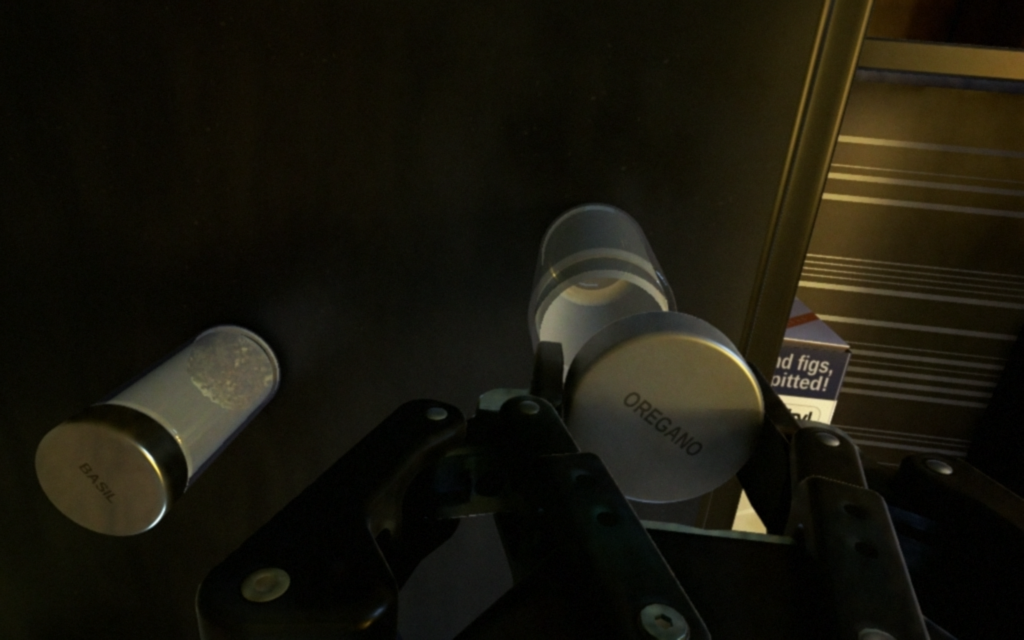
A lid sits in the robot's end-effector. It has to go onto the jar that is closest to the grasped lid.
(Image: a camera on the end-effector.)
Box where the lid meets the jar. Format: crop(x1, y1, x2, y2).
crop(490, 100, 930, 540)
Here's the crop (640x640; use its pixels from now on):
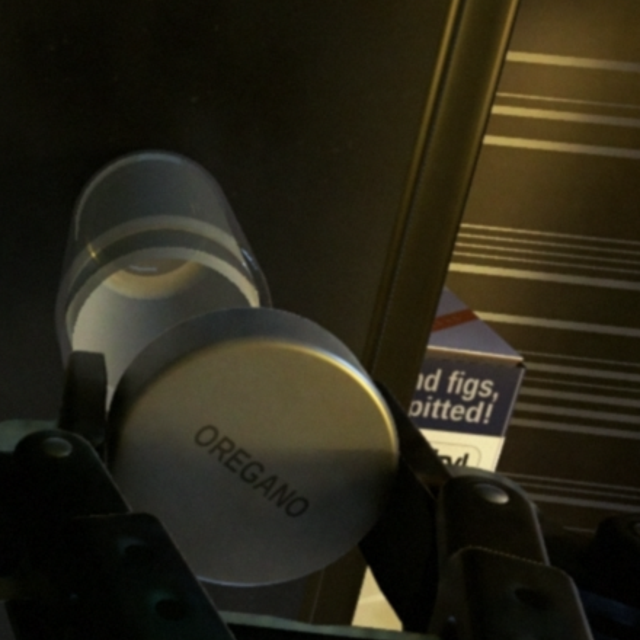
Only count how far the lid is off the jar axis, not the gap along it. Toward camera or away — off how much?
8.8 mm away from the camera.
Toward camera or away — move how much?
8.8 mm toward the camera.
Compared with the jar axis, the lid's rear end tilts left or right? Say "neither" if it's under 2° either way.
neither
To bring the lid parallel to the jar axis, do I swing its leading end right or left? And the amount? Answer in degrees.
right, 1°
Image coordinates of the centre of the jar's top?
[162, 323]
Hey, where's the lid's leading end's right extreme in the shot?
[373, 402]
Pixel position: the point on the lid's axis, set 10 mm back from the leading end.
[248, 459]
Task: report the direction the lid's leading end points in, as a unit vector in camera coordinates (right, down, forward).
[0.06, -0.37, 0.93]
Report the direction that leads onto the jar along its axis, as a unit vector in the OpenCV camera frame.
[0.09, -0.36, 0.93]
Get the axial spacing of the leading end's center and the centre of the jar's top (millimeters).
31.8 mm
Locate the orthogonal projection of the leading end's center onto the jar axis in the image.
[172, 393]
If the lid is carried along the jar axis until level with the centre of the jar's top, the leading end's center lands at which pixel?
[217, 353]
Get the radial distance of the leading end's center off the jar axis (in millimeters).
13.0 mm
